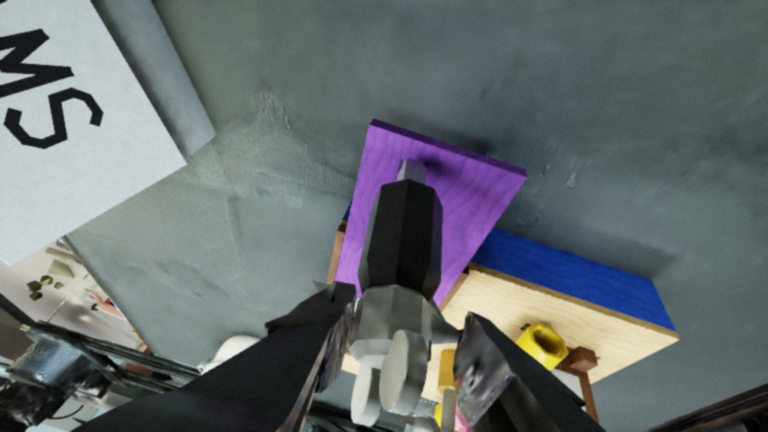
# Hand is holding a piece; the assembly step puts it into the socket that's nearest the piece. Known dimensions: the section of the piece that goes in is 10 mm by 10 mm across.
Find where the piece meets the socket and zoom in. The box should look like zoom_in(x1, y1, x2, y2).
zoom_in(350, 90, 480, 220)
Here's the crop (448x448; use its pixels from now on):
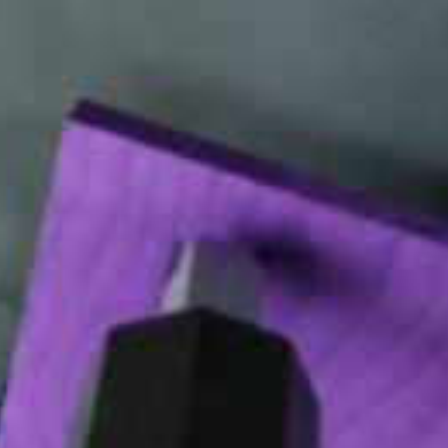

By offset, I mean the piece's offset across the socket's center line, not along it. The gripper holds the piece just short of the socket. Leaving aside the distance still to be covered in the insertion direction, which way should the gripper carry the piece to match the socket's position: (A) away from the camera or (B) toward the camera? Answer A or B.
A

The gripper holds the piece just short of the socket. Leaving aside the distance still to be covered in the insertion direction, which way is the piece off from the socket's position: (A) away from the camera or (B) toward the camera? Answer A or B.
B

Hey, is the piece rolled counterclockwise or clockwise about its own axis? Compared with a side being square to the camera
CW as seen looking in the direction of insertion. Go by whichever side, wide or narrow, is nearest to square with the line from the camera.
Clockwise
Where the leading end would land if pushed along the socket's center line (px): (220, 245)
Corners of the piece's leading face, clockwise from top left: (199, 227), (257, 250), (230, 292), (175, 271)
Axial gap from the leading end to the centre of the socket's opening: 3.9 mm
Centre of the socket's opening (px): (209, 290)

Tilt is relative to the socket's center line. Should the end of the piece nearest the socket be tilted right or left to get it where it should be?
right

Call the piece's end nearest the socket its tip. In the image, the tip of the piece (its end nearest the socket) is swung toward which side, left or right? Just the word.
left
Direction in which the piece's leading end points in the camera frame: [0.14, -0.75, 0.65]
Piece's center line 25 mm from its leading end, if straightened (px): (180, 378)

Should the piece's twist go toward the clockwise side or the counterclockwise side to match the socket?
counterclockwise

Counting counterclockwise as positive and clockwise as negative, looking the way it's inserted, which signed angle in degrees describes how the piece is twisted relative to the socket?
-8°

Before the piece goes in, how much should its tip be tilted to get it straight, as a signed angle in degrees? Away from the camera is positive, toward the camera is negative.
+6°

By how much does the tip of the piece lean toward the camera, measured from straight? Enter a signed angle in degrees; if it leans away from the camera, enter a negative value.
6°
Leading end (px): (215, 261)
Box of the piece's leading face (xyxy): [175, 227, 257, 292]
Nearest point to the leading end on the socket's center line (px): (204, 305)
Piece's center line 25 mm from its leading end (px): (197, 399)
